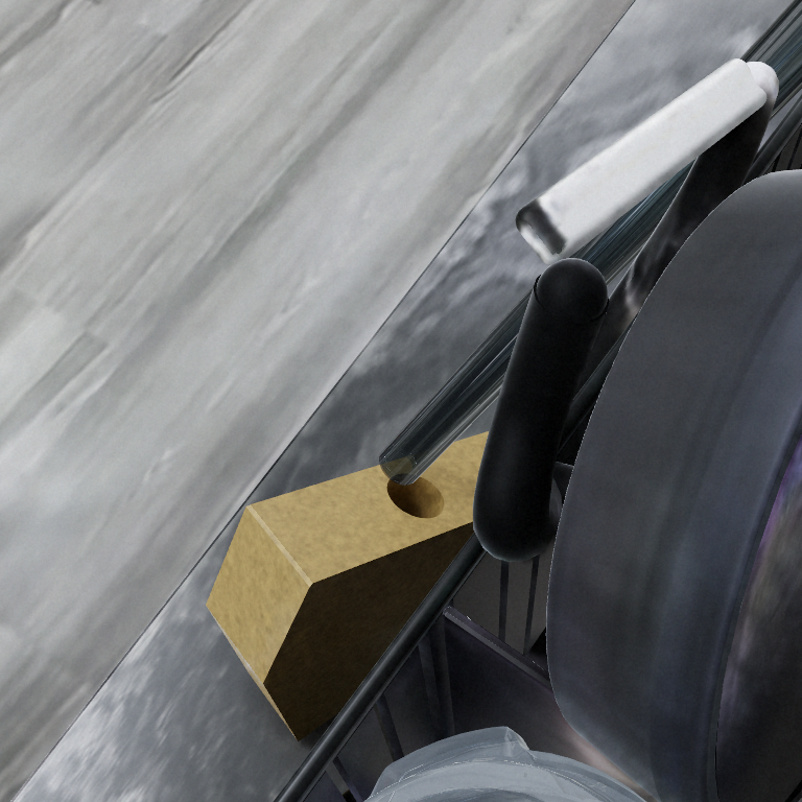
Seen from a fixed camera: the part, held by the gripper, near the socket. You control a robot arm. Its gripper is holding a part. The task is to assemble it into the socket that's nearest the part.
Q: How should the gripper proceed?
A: Tilt the part's rear end 12 deg to the left and 9 deg away from the viewer, pivoting on its leading end. Shift the part 6.5 mm to the right and 3.4 mm toward the viewer. Then push it straight in.
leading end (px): (398, 465)
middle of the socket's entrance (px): (415, 495)
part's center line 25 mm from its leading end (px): (455, 406)
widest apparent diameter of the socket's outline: 62 px
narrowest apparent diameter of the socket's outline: 38 px
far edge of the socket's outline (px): (424, 478)
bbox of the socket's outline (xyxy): [386, 473, 444, 518]
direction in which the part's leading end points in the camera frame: [-0.48, 0.55, 0.68]
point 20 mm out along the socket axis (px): (449, 431)
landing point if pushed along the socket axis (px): (394, 473)
